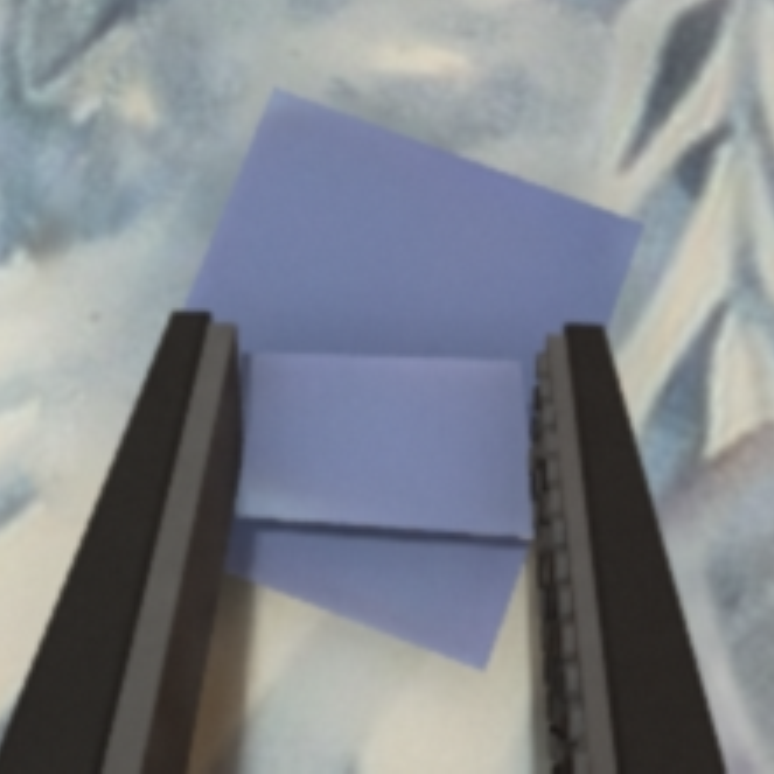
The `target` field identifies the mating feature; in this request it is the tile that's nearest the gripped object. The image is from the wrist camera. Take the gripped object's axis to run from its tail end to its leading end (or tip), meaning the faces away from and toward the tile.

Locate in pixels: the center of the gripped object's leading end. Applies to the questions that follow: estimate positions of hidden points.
(388, 445)

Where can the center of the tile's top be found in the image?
(379, 359)

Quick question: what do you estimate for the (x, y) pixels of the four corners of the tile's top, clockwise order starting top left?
(273, 87), (648, 209), (503, 681), (91, 520)

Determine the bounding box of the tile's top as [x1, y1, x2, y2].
[91, 87, 648, 681]

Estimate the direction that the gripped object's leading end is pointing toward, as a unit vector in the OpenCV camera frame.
[0.04, 0.33, 0.94]

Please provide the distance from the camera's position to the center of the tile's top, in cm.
17.9 cm

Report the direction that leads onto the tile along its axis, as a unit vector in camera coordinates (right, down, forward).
[0.04, 0.35, 0.93]

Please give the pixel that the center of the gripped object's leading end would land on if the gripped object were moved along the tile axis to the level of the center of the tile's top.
(390, 456)

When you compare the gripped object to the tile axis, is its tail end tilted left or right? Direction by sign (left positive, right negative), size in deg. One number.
0

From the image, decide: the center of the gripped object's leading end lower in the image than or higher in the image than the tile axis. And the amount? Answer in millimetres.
lower, 12 mm

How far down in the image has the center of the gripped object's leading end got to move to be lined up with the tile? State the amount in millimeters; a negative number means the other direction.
-12

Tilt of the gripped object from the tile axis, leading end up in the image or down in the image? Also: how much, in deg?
up, 1°
